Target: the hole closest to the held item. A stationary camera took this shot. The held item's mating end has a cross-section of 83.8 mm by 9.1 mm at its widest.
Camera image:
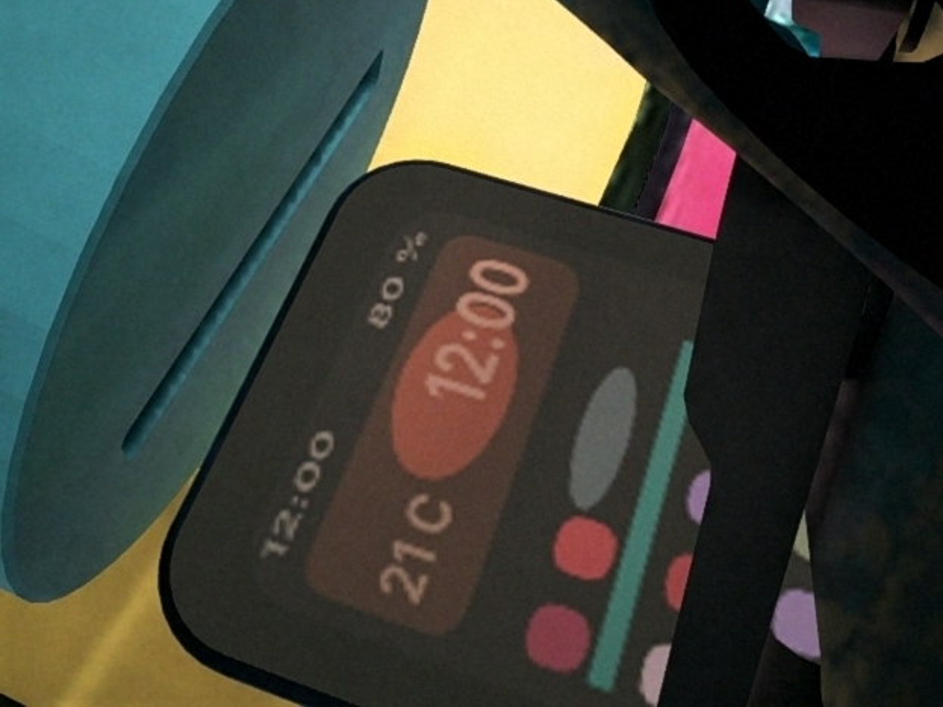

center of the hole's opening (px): (267, 236)
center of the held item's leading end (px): (259, 364)
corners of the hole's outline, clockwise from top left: (385, 43), (377, 82), (129, 464), (119, 444)
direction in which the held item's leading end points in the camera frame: [-0.95, -0.29, 0.15]
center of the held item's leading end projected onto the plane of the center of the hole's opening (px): (187, 327)
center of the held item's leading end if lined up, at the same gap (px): (330, 268)
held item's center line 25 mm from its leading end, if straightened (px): (408, 440)
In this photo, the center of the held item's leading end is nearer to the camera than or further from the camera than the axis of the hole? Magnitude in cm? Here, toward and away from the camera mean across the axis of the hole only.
1.81 cm nearer
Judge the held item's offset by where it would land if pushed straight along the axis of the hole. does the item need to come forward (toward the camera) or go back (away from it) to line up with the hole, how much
back, 18.1 mm
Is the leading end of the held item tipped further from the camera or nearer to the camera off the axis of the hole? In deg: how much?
11 degrees further
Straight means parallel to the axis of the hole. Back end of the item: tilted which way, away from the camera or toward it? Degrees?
Toward the camera, 11°
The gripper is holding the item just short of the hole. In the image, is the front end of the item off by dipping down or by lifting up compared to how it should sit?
down
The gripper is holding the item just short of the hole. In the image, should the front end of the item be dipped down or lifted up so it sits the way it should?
up
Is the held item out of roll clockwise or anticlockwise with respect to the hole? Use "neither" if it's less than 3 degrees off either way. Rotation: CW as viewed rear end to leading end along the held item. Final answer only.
neither
